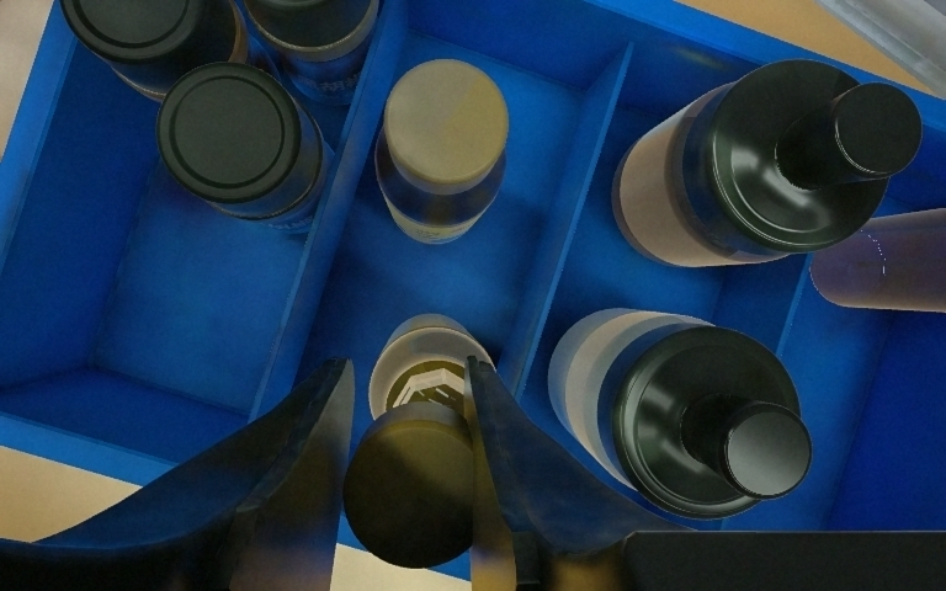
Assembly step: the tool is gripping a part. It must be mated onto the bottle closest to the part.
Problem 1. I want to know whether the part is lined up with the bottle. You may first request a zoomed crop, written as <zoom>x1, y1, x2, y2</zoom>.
<zoom>320, 331, 580, 591</zoom>
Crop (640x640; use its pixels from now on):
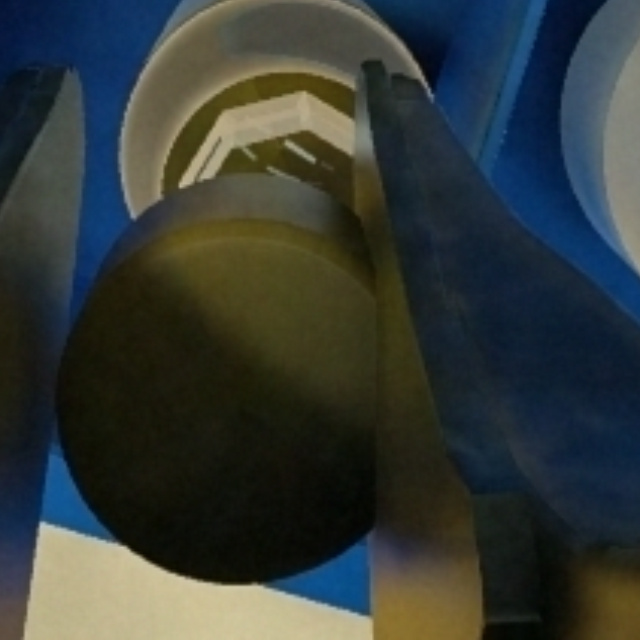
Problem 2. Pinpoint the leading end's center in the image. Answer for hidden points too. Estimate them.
(247, 333)
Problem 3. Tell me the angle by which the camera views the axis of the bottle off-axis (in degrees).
12°
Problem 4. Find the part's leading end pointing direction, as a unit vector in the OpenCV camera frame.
[-0.05, -0.03, 1.00]
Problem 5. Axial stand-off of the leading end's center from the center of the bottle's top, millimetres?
Can't tell exactly when looking along the axis: about 4 to 20 mm. A look from the side would help.
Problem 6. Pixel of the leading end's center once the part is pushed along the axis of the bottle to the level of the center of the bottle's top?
(247, 304)
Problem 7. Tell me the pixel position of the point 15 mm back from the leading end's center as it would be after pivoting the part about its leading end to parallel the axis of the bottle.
(247, 387)
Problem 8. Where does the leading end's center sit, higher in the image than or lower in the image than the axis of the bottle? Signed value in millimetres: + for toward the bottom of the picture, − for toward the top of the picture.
+6.5
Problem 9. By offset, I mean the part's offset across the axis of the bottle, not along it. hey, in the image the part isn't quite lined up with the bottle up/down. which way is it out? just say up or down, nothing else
down
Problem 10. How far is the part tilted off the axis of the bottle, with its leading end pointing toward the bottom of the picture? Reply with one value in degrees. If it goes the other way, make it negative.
-1
